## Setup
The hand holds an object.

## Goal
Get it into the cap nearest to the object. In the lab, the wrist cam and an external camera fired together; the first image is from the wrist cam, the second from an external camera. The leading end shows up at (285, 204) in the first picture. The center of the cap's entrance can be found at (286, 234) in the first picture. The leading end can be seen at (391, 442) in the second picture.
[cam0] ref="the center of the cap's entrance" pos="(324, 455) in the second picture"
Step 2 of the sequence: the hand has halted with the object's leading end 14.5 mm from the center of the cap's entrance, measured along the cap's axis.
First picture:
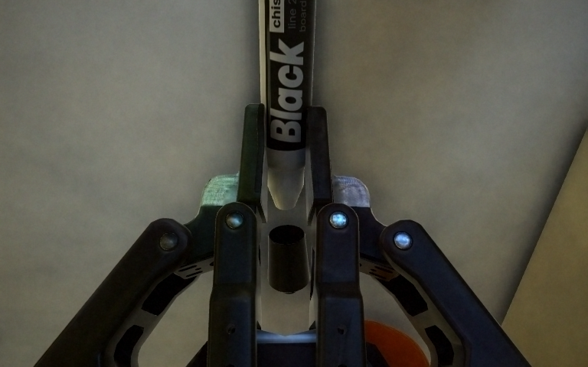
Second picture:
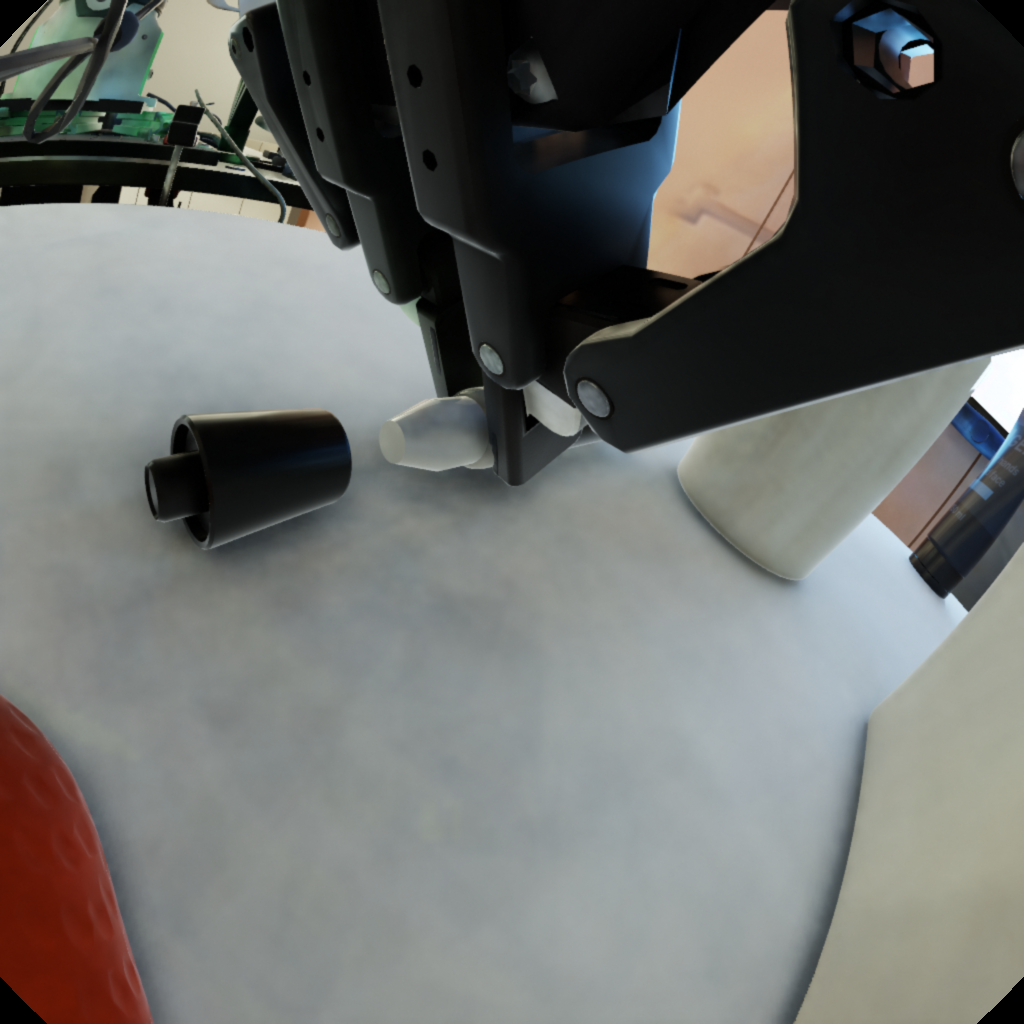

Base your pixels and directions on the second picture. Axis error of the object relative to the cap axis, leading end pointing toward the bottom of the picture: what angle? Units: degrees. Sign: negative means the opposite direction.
0.5
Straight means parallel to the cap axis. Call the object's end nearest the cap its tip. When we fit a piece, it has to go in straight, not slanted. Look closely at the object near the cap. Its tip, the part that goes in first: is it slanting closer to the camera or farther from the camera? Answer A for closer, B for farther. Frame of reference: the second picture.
B
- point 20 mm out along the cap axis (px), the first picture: (284, 192)
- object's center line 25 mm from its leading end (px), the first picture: (285, 148)
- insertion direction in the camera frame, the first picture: [0.04, 0.90, 0.44]
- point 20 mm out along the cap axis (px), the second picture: (412, 440)
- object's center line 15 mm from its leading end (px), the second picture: (450, 432)
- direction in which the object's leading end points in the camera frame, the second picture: [-0.63, 0.23, -0.74]
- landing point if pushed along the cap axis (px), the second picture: (325, 453)
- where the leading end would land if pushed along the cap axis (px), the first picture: (286, 234)
